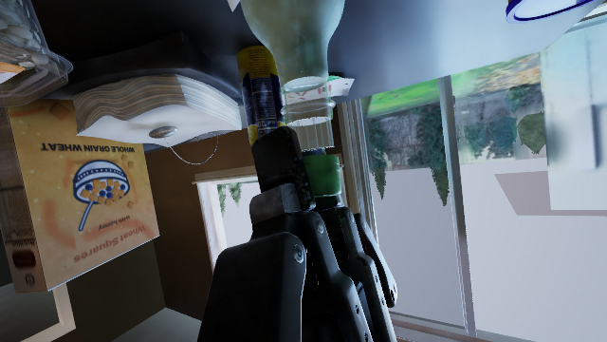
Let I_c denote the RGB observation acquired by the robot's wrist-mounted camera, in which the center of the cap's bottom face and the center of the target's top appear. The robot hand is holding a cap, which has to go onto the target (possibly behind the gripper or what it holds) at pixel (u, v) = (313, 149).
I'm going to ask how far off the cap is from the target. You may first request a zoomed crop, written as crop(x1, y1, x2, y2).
crop(250, 90, 350, 190)
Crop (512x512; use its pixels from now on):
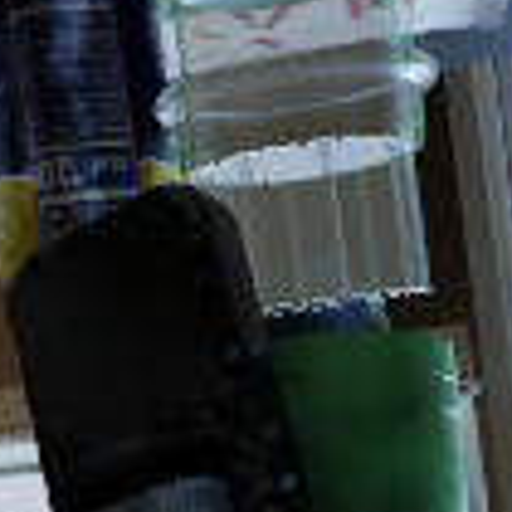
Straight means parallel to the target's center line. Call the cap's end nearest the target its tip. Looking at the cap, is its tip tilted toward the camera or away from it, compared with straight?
away
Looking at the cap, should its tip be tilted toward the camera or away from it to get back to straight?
toward
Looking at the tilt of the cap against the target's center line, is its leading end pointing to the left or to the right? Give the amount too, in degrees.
2° right
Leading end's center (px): [314, 362]
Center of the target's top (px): [324, 303]
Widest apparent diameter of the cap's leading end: 278 px
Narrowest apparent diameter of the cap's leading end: 54 px
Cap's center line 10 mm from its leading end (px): [324, 468]
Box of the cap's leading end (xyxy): [176, 329, 452, 389]
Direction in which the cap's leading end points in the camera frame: [-0.09, -0.98, 0.15]
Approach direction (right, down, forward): [-0.14, -0.99, -0.05]
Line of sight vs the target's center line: 88°
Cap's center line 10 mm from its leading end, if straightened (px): [328, 467]
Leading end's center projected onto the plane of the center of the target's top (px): [306, 306]
